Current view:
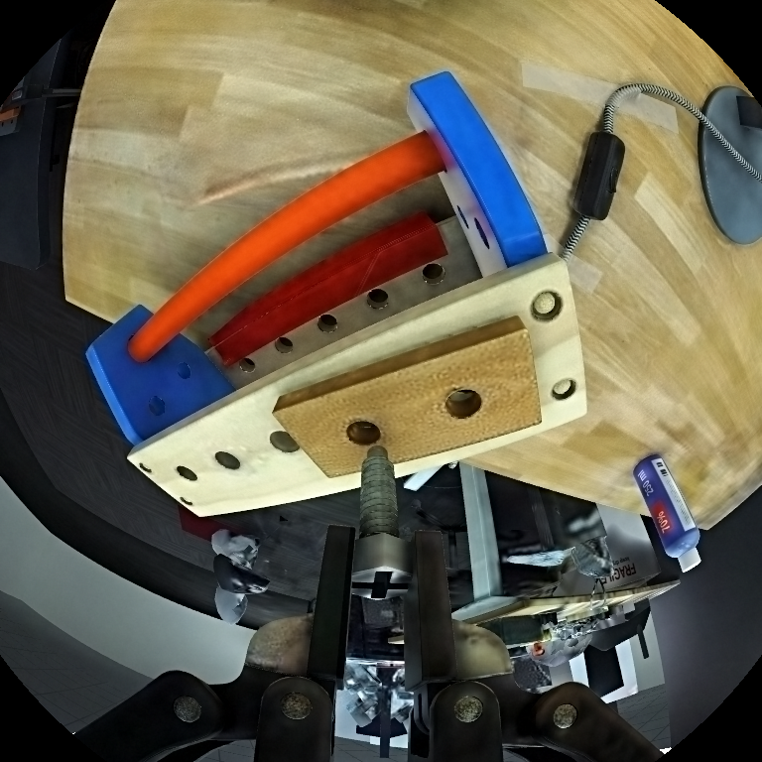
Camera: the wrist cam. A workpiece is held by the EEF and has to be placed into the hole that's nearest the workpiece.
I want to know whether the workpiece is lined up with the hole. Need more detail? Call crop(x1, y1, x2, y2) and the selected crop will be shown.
crop(270, 380, 440, 550)
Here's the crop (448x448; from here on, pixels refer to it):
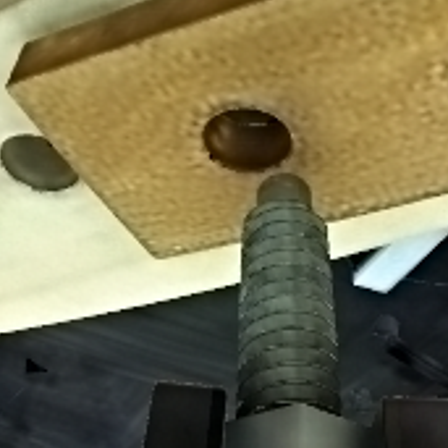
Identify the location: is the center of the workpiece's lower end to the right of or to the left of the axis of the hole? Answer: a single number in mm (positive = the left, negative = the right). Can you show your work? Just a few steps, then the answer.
Leading end at (283, 192), hole at (247, 142)
Gap along the axis ≈ 4.6 mm
Pushed straight in, it lands at (285, 166)
Its miss has a component of 40.9 px to the right
Scale that way ≈ 7.35 px/mm
Offset = 40.9 / 7.35 = 5.6 mm
Answer: -5.6
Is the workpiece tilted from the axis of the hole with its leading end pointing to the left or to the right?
left
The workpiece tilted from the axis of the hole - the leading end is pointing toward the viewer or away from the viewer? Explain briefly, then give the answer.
Leading end at (283, 192)
30 mm back along its center line: (288, 370)
If it were straight, that would be at (269, 393)
The difference has a component of 20.3 px toward the viewer
At about 3.97 px/mm, that's 20.3 / 3.97 = 5.1 mm
Its tail end leans asin(5.1 / 30) = 10° that way, so its leading end points away from the viewer
Answer: away
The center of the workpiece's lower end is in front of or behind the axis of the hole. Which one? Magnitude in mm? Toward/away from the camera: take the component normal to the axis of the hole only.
behind, 4.3 mm
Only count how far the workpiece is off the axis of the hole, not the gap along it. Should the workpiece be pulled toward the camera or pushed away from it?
pulled
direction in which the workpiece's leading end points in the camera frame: [-0.02, -0.47, 0.88]
